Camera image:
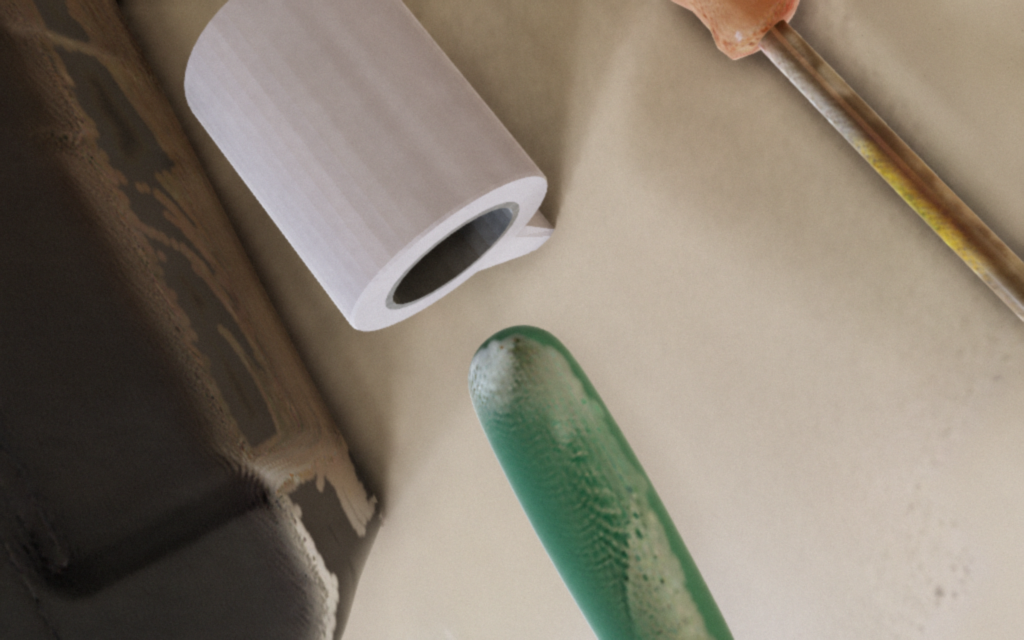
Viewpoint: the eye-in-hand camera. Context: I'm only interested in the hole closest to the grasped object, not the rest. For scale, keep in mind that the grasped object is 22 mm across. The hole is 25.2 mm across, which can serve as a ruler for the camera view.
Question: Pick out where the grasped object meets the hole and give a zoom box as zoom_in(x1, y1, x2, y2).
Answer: zoom_in(270, 90, 820, 640)
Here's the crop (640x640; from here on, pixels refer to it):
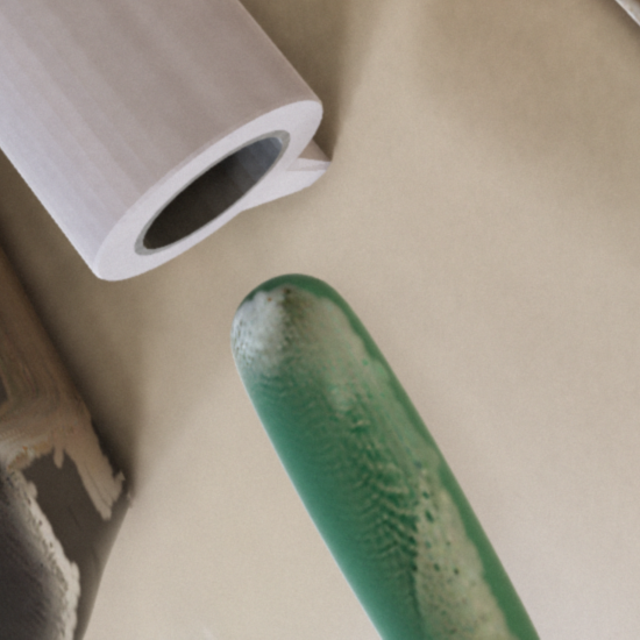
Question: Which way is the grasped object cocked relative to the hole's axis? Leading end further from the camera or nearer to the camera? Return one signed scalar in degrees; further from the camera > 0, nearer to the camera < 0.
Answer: 8
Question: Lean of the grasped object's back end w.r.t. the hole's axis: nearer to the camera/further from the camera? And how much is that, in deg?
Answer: Nearer, 8 degrees
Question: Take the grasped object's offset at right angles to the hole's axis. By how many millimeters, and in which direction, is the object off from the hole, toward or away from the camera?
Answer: 15.2 mm away from the camera
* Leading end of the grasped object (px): (263, 284)
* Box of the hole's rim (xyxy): [143, 137, 281, 249]
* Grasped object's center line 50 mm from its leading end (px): (428, 572)
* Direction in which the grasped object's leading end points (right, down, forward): [-0.48, -0.83, 0.27]
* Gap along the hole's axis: 12.9 mm
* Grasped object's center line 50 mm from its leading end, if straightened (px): (462, 540)
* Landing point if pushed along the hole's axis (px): (215, 222)
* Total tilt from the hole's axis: 11 degrees
